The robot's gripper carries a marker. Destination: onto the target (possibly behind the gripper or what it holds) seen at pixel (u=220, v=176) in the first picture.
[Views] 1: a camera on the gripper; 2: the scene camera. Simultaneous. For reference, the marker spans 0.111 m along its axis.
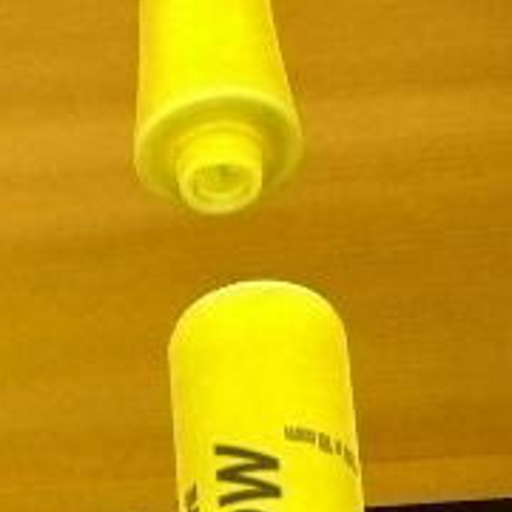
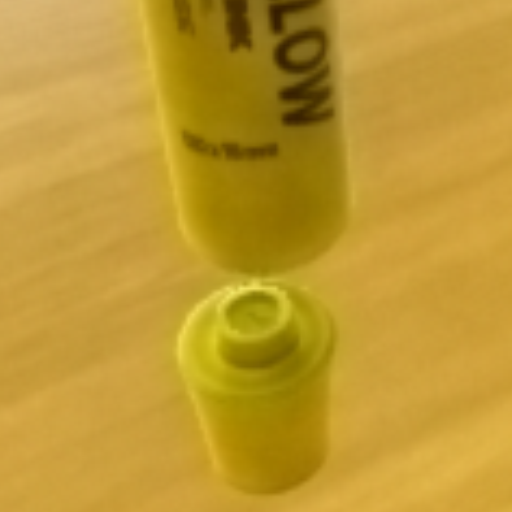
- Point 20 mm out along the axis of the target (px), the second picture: (240, 215)
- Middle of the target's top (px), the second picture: (255, 321)
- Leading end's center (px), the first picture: (255, 335)
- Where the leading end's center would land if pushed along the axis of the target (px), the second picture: (281, 327)
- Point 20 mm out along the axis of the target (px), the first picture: (233, 313)
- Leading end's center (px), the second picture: (268, 215)
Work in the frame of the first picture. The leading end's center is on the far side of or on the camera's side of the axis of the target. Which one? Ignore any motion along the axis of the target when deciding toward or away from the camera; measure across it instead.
Far side
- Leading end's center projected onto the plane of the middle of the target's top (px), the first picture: (240, 190)
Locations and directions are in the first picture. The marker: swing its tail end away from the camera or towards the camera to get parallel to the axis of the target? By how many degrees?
0°
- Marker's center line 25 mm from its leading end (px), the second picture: (247, 52)
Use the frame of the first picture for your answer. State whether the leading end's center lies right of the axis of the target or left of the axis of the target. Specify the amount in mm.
Right, 2.0 mm
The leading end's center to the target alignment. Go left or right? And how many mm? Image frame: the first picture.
Left, 2.0 mm
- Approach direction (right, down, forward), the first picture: [0.01, -0.82, 0.57]
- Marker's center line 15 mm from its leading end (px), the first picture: (265, 448)
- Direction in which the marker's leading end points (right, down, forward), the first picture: [0.02, -0.83, 0.56]
